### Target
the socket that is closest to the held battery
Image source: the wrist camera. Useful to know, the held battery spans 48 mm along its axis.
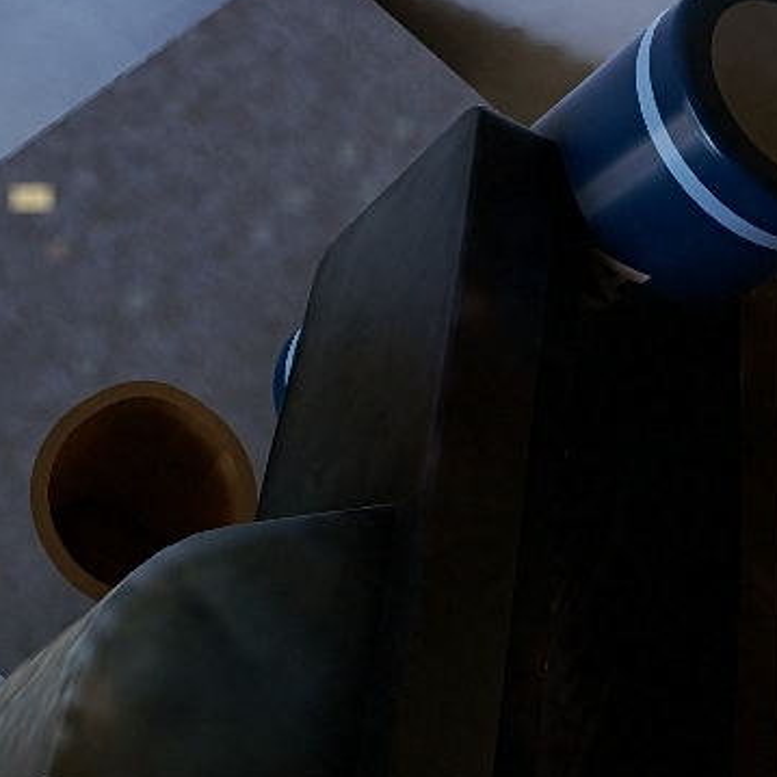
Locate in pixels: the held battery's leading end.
[354, 406]

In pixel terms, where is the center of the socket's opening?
[147, 491]

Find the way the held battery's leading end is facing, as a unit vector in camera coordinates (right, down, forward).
[-0.49, 0.49, 0.72]

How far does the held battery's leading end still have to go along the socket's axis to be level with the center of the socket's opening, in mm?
32.0 mm

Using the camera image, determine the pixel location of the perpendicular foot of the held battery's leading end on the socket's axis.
[247, 328]

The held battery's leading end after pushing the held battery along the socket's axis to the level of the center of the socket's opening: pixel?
[235, 556]

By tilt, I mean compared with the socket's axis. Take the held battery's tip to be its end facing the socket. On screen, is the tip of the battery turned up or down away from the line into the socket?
up

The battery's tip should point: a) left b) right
b

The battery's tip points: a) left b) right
a

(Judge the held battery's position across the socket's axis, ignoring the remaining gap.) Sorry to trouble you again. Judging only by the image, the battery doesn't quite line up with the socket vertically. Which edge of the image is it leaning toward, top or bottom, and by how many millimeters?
Bottom, 4.6 mm

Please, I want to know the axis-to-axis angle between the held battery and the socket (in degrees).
8
